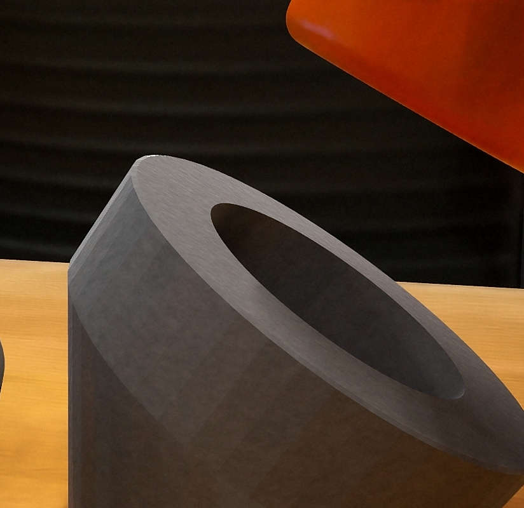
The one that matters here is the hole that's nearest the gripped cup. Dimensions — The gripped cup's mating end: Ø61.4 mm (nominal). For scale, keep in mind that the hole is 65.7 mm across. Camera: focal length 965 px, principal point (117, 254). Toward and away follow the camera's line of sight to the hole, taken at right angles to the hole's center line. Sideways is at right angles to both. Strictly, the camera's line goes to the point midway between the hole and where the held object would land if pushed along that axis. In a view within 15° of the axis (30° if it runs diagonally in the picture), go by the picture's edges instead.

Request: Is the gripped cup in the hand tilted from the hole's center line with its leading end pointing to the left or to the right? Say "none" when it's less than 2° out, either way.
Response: right
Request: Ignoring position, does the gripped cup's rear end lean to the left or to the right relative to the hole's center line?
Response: left
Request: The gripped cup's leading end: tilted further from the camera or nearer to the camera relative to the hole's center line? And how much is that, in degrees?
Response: 2° nearer
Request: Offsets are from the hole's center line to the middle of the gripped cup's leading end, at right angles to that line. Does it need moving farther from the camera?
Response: Yes.
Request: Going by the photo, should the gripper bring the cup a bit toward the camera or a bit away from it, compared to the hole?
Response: A bit away from the camera, 23.2 mm.
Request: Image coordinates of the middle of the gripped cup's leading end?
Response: (411, 107)
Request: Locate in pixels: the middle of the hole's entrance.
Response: (337, 294)
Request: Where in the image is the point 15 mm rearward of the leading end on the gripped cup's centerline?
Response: (458, 33)
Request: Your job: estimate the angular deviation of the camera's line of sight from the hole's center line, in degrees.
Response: 77
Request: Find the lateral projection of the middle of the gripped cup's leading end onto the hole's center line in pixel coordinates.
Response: (461, 135)
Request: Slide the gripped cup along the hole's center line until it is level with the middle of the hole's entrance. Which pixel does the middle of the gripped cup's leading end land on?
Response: (277, 284)
